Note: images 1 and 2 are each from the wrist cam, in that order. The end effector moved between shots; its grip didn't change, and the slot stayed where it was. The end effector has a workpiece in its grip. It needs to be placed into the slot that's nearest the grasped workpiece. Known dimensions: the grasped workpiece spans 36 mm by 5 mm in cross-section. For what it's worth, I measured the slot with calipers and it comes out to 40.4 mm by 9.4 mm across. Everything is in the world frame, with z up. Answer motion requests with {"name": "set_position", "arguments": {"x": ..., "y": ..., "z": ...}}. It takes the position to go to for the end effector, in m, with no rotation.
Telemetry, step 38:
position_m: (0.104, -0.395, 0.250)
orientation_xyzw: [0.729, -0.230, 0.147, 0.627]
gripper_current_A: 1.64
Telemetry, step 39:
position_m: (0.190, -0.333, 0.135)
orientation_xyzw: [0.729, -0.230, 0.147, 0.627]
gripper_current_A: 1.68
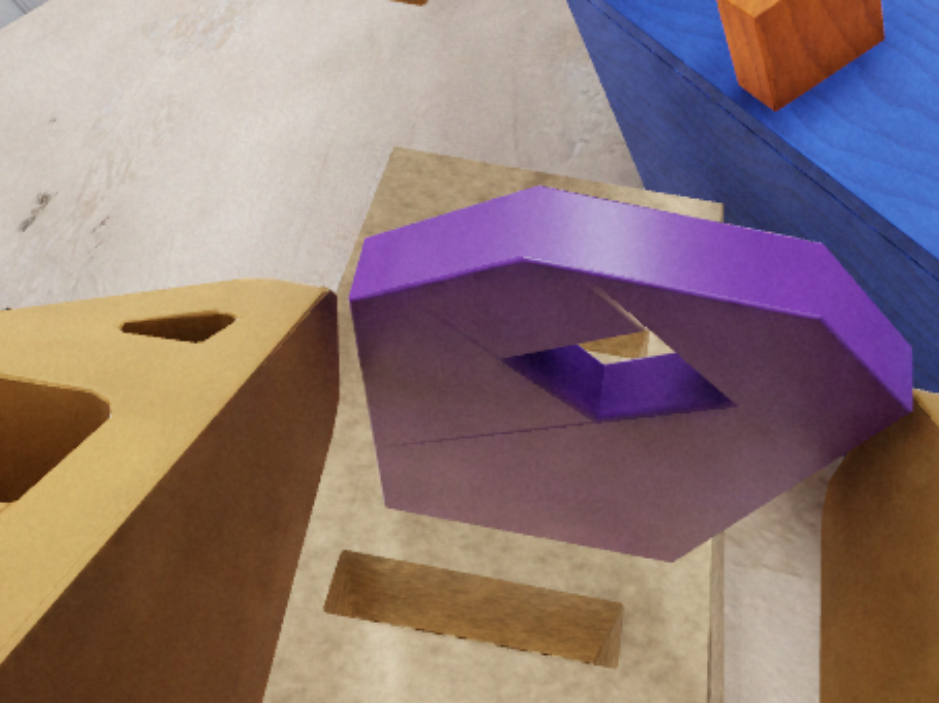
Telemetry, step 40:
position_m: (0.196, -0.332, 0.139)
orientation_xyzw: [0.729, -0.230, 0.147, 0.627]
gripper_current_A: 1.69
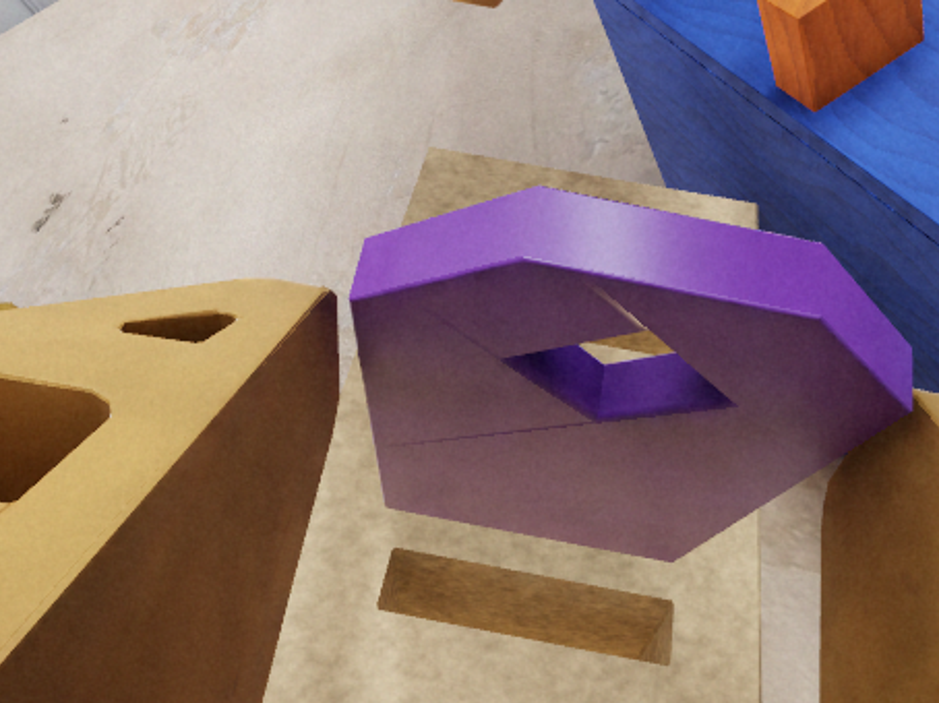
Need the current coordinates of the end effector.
(0.196, -0.332, 0.139)
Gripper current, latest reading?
1.69 A
